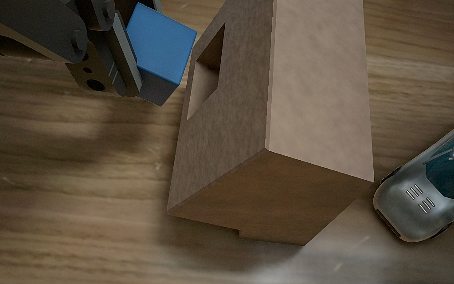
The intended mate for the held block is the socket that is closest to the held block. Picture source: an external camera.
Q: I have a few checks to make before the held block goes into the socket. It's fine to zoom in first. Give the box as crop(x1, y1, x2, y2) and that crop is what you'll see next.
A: crop(130, 0, 300, 170)
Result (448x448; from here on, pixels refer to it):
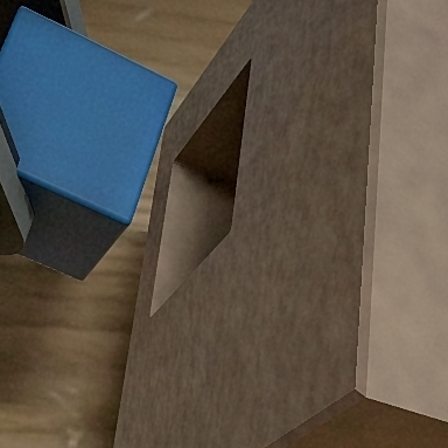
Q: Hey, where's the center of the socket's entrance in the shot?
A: (198, 192)
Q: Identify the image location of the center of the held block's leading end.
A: (129, 186)
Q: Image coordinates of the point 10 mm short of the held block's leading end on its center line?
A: (69, 159)
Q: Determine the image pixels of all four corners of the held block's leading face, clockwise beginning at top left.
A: (179, 82), (131, 225), (82, 283), (128, 154)
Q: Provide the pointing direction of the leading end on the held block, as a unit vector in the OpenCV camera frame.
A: [0.88, 0.37, 0.30]
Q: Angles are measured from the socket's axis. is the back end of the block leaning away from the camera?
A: yes
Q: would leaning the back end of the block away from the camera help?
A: no
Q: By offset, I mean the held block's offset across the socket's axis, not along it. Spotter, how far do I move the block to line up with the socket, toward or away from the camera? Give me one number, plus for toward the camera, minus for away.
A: +12.1 mm
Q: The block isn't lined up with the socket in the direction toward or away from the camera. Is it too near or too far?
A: Too far
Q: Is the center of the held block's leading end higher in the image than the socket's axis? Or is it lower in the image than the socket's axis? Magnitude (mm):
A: lower, 2.7 mm
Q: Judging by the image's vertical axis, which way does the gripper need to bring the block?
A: Up
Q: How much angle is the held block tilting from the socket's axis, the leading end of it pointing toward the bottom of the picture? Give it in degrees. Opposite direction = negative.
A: 5
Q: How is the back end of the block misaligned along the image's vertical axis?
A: Tilted up
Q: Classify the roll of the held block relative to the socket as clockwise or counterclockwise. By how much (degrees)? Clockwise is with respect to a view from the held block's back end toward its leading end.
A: clockwise, 6 degrees
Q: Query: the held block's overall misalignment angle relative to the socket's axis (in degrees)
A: 7 degrees
